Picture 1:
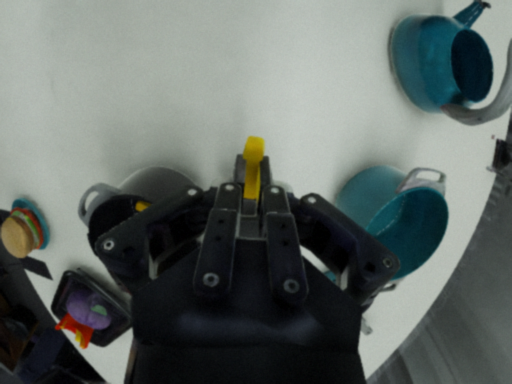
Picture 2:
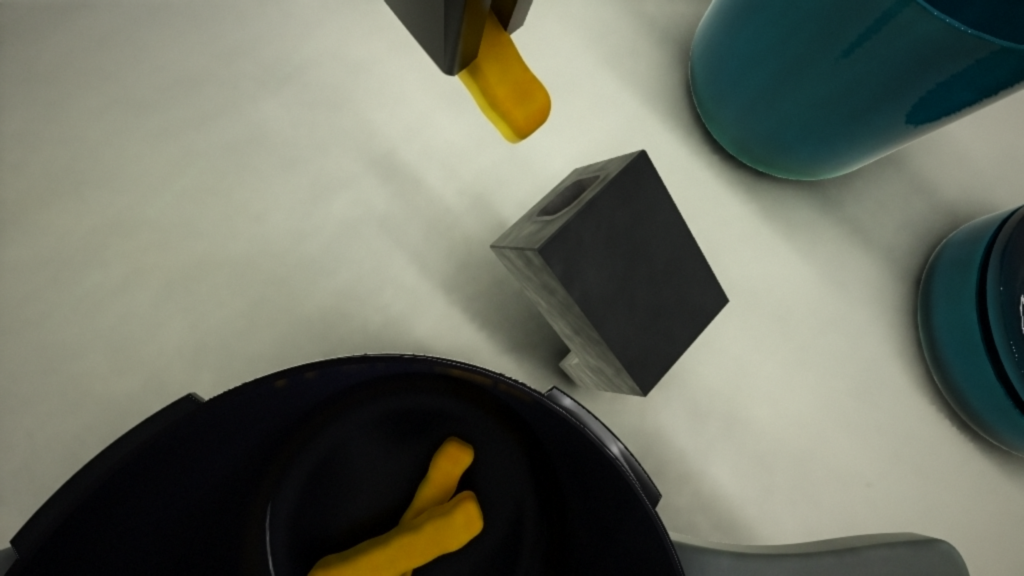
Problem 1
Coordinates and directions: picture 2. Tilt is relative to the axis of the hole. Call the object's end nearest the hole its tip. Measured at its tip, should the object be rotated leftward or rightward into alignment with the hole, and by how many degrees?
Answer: Rightward, 2°
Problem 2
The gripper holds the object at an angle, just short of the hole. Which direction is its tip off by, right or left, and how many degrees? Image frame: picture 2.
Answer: Left, 2 degrees
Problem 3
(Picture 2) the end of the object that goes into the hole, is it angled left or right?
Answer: left
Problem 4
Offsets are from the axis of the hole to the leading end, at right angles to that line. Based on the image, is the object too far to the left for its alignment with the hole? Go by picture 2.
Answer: No
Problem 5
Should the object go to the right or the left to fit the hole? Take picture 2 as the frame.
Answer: It should go to the left.
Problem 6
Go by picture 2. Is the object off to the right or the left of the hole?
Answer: It's off to the right.
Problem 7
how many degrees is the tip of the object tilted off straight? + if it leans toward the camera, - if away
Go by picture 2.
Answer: -2°
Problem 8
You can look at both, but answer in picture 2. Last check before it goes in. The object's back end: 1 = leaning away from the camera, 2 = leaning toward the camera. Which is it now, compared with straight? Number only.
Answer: 2
